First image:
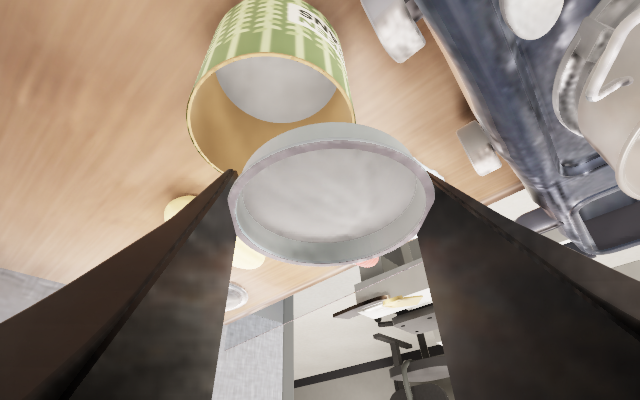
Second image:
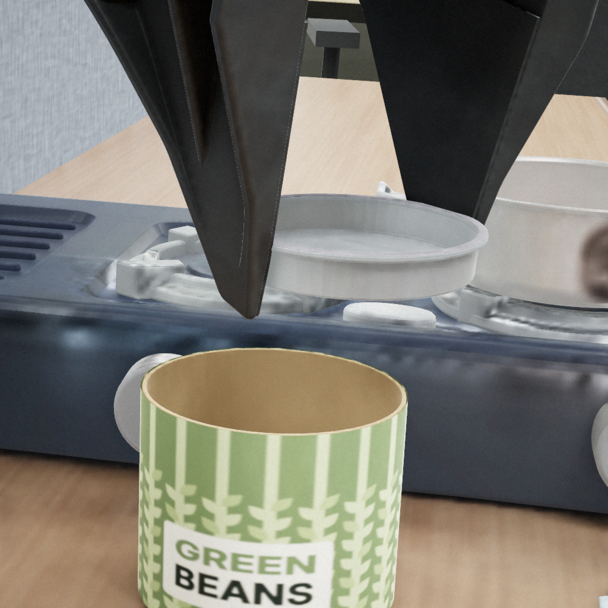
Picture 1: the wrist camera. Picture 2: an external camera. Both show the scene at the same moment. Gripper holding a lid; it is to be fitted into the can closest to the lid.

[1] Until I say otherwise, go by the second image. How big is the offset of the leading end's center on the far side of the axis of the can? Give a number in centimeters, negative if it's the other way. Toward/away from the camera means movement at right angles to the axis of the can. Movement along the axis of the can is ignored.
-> 1.05
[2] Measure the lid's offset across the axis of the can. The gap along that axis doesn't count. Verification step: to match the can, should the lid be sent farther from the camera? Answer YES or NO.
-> NO
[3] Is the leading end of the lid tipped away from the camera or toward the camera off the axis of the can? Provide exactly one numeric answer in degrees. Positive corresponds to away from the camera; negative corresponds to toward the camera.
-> 1
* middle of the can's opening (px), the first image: (273, 134)
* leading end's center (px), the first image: (329, 193)
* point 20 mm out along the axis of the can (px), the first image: (271, 171)
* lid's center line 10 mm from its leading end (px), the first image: (331, 217)
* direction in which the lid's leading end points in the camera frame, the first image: [-0.05, -0.78, 0.63]
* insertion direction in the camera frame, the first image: [-0.06, -0.77, 0.64]
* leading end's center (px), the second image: (350, 266)
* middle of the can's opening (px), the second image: (274, 387)
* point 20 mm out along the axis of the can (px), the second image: (278, 306)
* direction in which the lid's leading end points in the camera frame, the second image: [-0.05, 0.96, 0.28]
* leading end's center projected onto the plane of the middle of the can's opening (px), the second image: (343, 377)
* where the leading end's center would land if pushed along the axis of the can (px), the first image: (323, 139)
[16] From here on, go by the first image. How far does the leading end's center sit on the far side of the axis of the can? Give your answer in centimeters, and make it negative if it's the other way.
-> 0.27
